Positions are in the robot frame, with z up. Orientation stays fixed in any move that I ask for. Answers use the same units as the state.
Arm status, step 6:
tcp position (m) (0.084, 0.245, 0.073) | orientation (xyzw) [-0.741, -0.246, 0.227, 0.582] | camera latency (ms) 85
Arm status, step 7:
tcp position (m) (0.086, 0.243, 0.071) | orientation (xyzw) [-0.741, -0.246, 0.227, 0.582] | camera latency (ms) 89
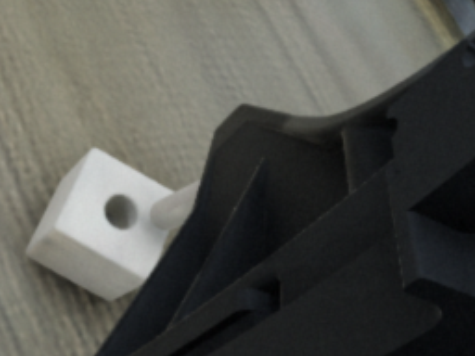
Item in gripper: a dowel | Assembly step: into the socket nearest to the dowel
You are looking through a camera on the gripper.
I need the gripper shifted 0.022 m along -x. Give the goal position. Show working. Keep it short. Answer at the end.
Now at (0.086, 0.243, 0.071)
Move by (-0.022, 0.000, 0.000)
x: 0.086 - 0.022 = 0.064
y: 0.243 + 0.000 = 0.243
z: 0.071 + 0.000 = 0.071
=> (0.064, 0.243, 0.071)

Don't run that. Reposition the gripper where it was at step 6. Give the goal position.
(0.084, 0.245, 0.073)

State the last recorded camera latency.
89 ms

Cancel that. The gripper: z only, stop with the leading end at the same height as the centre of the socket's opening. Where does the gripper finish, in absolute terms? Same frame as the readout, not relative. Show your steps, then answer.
Now at (0.086, 0.243, 0.071)
Move by (0.000, 0.000, -0.003)
x: 0.086 + 0.000 = 0.086
y: 0.243 + 0.000 = 0.243
z: 0.071 - 0.003 = 0.068
=> (0.086, 0.243, 0.068)
